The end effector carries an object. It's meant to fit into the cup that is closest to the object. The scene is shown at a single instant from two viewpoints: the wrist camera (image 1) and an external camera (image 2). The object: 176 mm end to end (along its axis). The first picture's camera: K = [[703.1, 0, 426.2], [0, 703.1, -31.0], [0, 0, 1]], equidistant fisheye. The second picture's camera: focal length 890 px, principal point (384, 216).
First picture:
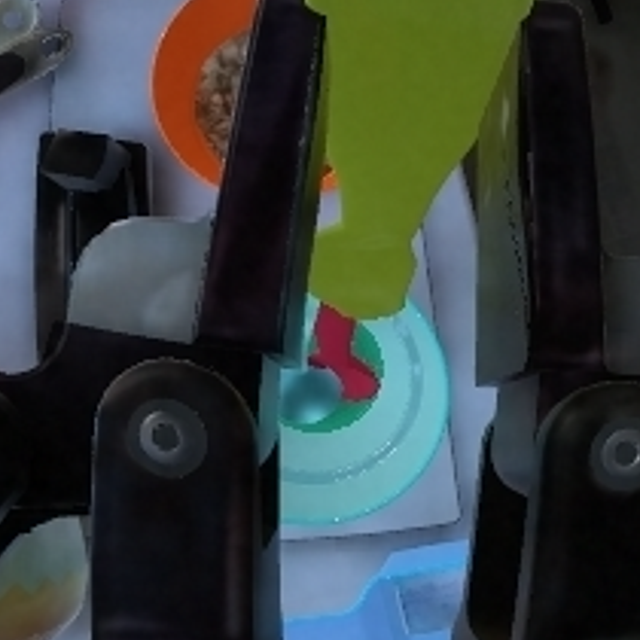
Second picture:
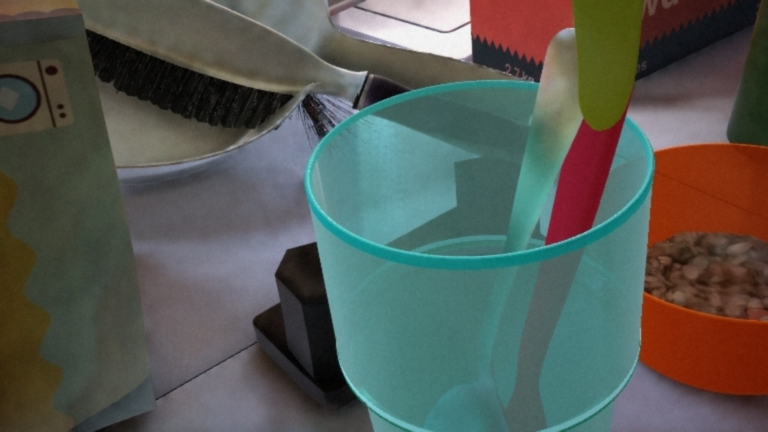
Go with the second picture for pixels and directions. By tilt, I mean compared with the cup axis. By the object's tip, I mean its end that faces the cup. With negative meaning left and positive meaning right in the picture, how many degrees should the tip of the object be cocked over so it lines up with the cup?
8°
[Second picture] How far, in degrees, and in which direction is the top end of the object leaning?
8° to the right
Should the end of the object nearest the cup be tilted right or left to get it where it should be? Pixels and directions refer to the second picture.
right
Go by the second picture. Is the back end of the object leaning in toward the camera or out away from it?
away
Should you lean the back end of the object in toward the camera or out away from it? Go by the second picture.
toward
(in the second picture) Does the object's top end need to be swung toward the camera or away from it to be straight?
The top end needs to be swung toward the camera.
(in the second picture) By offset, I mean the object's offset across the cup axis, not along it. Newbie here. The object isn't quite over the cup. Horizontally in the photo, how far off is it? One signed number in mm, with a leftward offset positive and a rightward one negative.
-28.8 mm
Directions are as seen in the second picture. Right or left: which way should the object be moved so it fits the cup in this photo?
left
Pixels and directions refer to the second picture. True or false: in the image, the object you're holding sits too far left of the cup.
False
